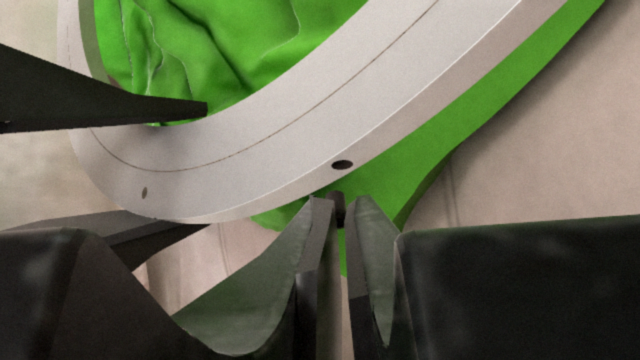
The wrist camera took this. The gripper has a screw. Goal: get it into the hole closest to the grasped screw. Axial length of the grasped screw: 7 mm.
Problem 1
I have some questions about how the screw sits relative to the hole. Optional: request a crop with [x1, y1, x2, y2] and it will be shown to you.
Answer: [280, 140, 380, 240]
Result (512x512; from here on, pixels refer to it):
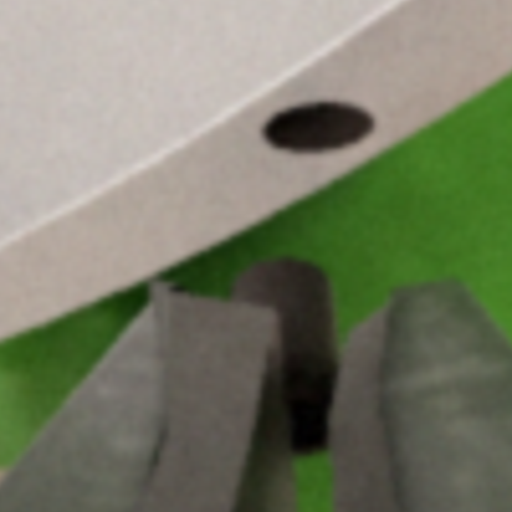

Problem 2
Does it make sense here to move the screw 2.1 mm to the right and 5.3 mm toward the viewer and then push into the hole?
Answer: No. Swing the screw's rear end 19.7° away from the viewer, pivoting on its leading end. Then make that move, and push it straight in.

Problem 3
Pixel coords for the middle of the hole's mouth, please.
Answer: (318, 127)

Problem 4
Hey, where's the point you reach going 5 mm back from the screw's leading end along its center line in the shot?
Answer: (291, 385)

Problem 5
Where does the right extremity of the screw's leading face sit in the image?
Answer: (333, 287)

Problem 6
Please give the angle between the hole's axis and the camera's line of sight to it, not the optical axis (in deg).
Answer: 64.0°

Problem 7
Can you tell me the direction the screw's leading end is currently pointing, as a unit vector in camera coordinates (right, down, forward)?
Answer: [-0.06, -0.71, 0.70]

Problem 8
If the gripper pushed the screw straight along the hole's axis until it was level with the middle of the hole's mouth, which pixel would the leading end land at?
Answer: (271, 188)
